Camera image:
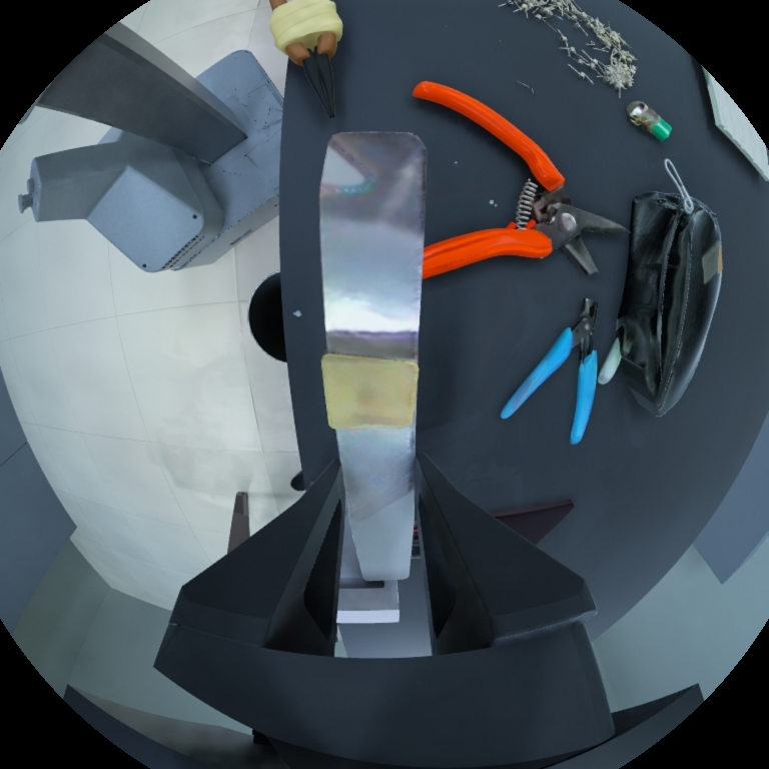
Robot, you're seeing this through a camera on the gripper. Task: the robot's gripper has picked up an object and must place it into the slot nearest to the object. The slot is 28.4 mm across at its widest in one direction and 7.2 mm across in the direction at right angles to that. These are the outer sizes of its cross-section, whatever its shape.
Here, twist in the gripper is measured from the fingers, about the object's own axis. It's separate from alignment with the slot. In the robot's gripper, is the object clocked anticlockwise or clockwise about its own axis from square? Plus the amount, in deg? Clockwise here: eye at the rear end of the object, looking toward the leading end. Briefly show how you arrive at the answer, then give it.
Across its leading end, its midline runs from (364, 578) to (405, 577)
Square in the fingers, that would run from (364, 578) to (405, 577)
So it's rolled about 0°
=> 0°
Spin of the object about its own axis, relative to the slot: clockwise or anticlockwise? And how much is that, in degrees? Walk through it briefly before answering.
Across its leading end, its midline runs from (364, 578) to (405, 577)
Matched to the slot, that would run from (364, 578) to (405, 576)
So it's rolled about 1° clockwise
=> 1° clockwise
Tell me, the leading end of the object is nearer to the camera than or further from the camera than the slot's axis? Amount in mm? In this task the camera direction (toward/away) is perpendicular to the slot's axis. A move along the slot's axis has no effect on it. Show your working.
Leading end at (385, 578), slot at (358, 583)
Gap along the axis ≈ 2.1 mm
Pushed straight in, it lands at (385, 579)
Its miss has a component of 1.1 px further from the camera
Scale that way ≈ 1.48 px/mm
Offset = 1.1 / 1.48 = 0.7 mm
=> 0.7 mm further
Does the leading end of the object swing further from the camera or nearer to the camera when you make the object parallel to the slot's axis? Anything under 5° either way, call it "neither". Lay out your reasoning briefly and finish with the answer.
If it were straight, the object would be seen about 30° from end-on
It's seen about 27° from end-on
Its rear end leans 30 - 27 = 3° nearer to the camera, so its leading end points further from the camera
=> neither
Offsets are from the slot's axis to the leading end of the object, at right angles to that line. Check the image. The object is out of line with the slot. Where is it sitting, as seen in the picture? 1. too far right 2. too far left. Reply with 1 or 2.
1
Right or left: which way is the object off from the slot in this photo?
It's off to the right.
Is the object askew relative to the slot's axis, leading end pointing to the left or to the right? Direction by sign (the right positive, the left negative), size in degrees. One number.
1
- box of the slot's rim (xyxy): [332, 577, 384, 588]
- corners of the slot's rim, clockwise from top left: (333, 577), (384, 577), (384, 587), (332, 588)
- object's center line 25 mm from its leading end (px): (384, 556)
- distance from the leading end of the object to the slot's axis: 14.9 mm
